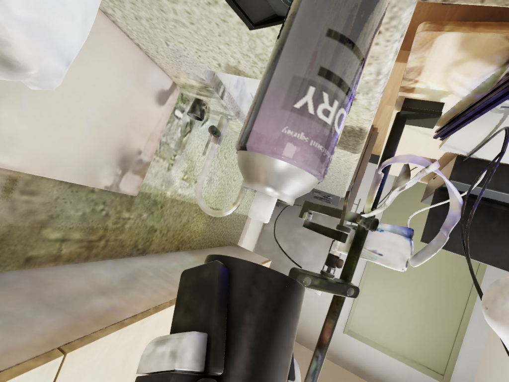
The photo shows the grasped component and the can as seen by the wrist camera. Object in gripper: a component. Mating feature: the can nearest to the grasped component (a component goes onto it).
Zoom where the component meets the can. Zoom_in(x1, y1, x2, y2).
zoom_in(140, 182, 340, 382)
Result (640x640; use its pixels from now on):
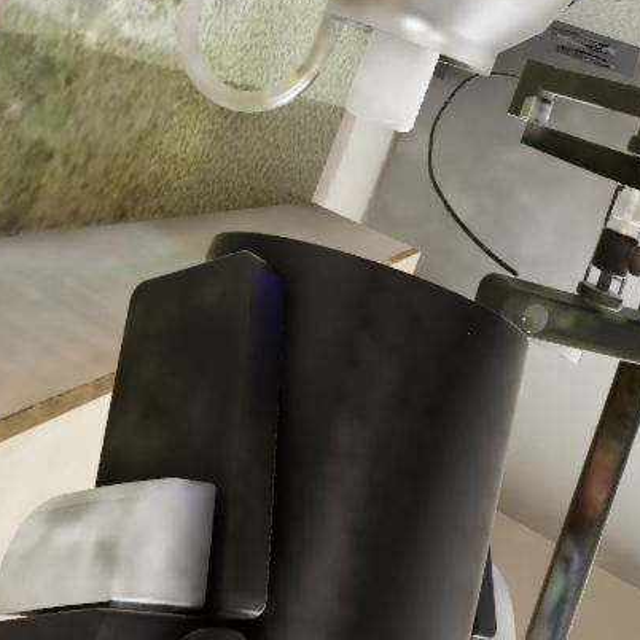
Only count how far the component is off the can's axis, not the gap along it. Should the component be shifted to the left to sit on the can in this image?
Yes
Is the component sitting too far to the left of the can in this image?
No
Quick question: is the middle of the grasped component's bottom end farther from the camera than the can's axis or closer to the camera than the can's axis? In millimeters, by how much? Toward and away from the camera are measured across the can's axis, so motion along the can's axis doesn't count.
Hard to tell from this view: somewhere between 12.0 mm closer and 7.0 mm farther. I'd look again from closer, or from another side.
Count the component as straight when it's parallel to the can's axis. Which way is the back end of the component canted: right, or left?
It's canted right.
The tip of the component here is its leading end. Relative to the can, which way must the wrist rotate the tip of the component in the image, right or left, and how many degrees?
Right, 3 degrees
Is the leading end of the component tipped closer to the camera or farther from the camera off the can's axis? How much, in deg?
24 degrees farther
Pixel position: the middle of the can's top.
[376, 121]
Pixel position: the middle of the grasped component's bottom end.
[366, 294]
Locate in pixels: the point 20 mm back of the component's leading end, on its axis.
[324, 430]
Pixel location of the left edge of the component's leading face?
[213, 241]
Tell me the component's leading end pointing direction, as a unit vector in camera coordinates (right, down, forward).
[0.30, -0.83, 0.46]
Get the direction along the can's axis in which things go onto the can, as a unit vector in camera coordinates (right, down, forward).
[0.36, -0.93, 0.05]
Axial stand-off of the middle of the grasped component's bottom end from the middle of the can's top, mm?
25.5 mm
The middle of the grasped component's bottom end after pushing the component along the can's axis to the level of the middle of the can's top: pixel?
[423, 142]
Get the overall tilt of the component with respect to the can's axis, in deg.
24
